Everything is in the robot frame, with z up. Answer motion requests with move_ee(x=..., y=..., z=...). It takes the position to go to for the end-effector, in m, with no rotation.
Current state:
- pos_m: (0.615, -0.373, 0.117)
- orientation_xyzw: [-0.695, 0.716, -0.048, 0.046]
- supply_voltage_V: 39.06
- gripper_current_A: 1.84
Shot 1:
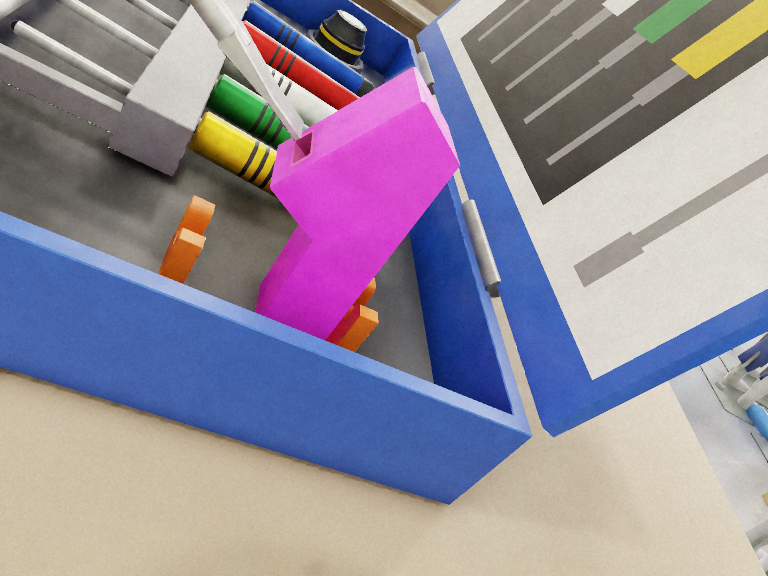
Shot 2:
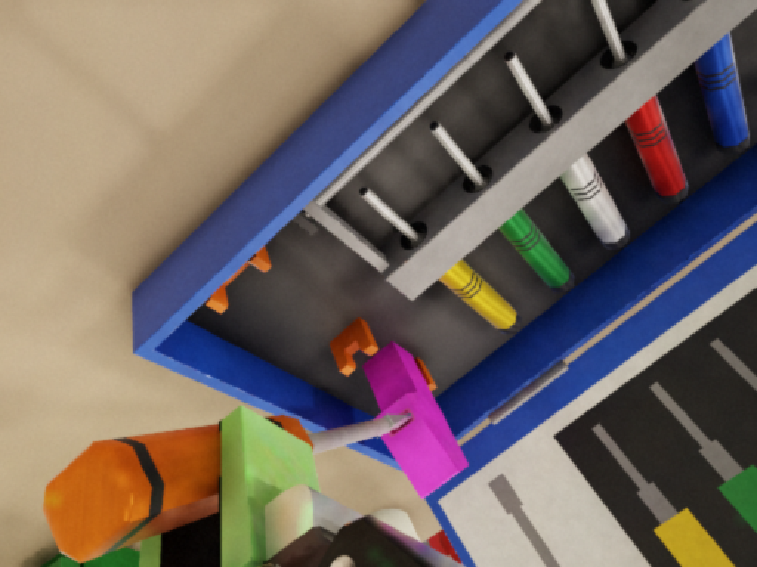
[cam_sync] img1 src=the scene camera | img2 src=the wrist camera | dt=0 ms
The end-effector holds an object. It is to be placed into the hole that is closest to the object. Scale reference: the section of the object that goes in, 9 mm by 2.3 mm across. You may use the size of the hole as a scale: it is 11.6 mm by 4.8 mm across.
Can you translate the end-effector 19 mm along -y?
move_ee(x=0.615, y=-0.392, z=0.117)
